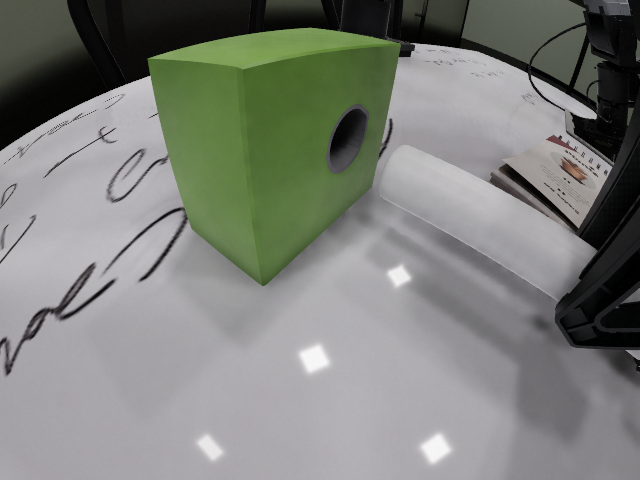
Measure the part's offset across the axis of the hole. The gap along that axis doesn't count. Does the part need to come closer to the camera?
Yes.

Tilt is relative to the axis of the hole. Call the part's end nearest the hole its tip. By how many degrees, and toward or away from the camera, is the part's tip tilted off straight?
5 degrees, away from the camera.

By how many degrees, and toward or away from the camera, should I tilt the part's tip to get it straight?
5 degrees, toward the camera.

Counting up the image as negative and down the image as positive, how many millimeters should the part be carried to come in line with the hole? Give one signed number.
-3.4 mm
